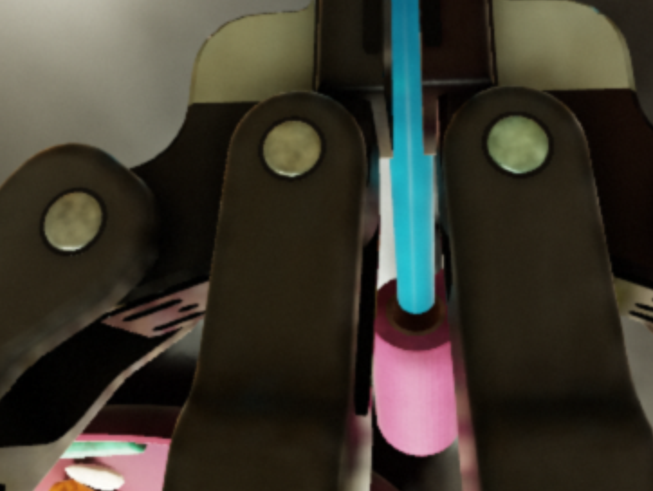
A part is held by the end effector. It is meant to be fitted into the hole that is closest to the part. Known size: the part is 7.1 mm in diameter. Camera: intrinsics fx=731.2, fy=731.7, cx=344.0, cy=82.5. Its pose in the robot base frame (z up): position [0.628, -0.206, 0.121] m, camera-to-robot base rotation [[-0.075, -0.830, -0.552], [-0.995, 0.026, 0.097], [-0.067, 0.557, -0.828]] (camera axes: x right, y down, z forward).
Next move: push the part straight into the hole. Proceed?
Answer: No. Swing the part's back end 5° further from the camera, pivoting on its leading end. Then push it straight in.
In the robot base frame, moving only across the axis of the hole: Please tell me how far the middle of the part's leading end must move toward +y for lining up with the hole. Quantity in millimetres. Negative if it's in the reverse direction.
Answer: 0.2
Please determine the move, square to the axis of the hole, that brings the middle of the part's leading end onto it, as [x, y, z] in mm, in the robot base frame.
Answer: [0.0, 0.2, -0.2]
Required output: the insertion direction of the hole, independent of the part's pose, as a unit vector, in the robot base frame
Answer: [-1.00, 0.00, 0.00]
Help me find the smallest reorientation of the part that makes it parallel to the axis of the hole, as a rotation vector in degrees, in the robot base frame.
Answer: [0, 5, 0]
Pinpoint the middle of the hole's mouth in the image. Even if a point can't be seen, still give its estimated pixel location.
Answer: [415, 310]
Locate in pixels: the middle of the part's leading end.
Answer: [416, 298]
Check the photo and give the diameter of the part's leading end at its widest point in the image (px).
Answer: 37
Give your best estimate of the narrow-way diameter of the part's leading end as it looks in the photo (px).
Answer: 31
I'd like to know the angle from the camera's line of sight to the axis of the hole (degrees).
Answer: 39
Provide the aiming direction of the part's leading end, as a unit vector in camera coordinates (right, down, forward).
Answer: [0.08, 0.78, 0.62]
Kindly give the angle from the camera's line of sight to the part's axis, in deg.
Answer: 35
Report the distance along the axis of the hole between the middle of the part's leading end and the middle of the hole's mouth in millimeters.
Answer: 3.7 mm
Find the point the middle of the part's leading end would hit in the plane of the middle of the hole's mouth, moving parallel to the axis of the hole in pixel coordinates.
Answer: [416, 311]
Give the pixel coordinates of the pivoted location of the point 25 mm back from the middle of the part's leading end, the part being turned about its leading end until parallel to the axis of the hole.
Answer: [413, 204]
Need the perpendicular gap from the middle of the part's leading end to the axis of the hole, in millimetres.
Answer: 0.2
